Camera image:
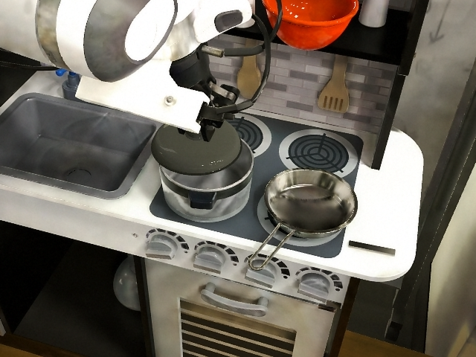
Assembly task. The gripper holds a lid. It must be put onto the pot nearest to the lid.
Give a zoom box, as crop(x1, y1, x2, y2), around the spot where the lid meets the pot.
crop(100, 20, 300, 220)
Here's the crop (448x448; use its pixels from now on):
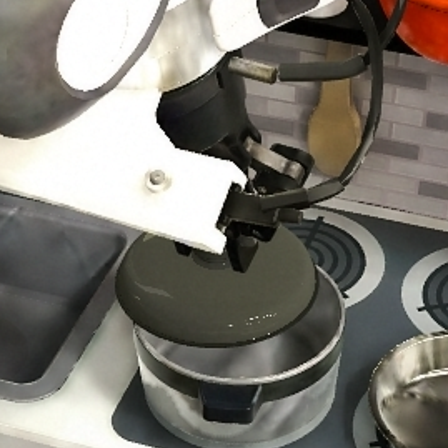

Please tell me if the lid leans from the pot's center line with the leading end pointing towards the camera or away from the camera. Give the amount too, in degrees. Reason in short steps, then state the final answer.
Leading end at (217, 282)
20 mm back along its center line: (217, 255)
If it were straight, that would be at (217, 256)
The difference has a component of 0.4 px away from the camera
At about 1.07 px/mm, that's 0.4 / 1.07 = 0.4 mm
Its rear end leans asin(0.4 / 20) = 1° that way, so its leading end points towards the camera
Answer: towards, 1°

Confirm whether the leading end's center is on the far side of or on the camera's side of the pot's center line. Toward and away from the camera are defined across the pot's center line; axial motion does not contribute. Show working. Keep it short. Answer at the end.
Leading end at (217, 282), pot at (239, 307)
Gap along the axis ≈ 1.9 mm
Pushed straight on, it lands at (217, 284)
Its miss has a component of 23.0 px away from the camera
Scale that way ≈ 1.1 px/mm
Offset = 23.0 / 1.1 = 20.9 mm
Answer: far side
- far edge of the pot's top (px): (238, 241)
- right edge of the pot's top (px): (345, 307)
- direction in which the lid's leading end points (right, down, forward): [-0.03, 0.74, 0.67]
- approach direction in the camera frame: [-0.04, 0.73, 0.68]
